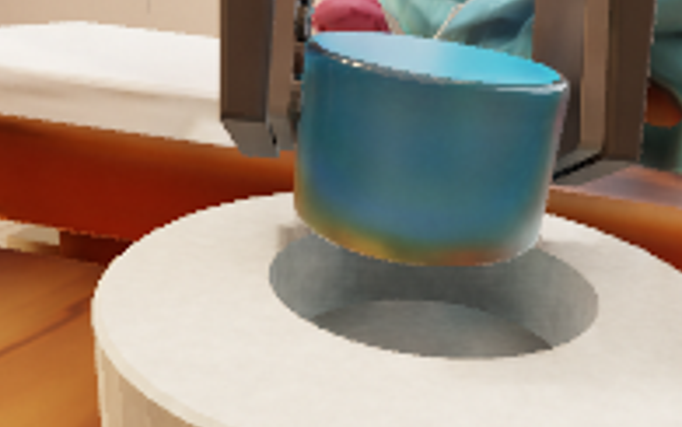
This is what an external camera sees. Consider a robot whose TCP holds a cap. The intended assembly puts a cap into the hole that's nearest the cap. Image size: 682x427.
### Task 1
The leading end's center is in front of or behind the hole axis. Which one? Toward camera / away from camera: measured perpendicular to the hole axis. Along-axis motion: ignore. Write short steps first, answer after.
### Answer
Leading end at (419, 213), hole at (438, 275)
Gap along the axis ≈ 3.2 mm
Pushed straight in, it lands at (417, 236)
Its miss has a component of 36.3 px away from the viewer
Scale that way ≈ 2.91 px/mm
Offset = 36.3 / 2.91 = 12.5 mm
Answer: behind
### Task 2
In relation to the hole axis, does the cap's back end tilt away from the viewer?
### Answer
no
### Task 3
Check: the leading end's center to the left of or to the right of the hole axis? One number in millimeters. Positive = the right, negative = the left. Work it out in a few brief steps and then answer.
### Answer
Leading end at (419, 213), hole at (438, 275)
Gap along the axis ≈ 3.2 mm
Pushed straight in, it lands at (417, 236)
Its miss has a component of 25.4 px to the left
Scale that way ≈ 8.0 px/mm
Offset = 25.4 / 8.0 = 3.2 mm
Answer: -3.2
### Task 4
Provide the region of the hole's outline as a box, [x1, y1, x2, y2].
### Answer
[267, 221, 599, 359]
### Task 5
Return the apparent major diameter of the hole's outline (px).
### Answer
334 px
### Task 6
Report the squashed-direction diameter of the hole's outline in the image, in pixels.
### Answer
133 px
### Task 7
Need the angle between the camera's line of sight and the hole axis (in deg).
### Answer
67°
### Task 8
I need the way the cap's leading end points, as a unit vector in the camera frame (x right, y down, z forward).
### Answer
[-0.16, 0.90, 0.40]
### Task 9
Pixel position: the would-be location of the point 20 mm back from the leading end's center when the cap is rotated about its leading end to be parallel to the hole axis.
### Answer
(435, 58)
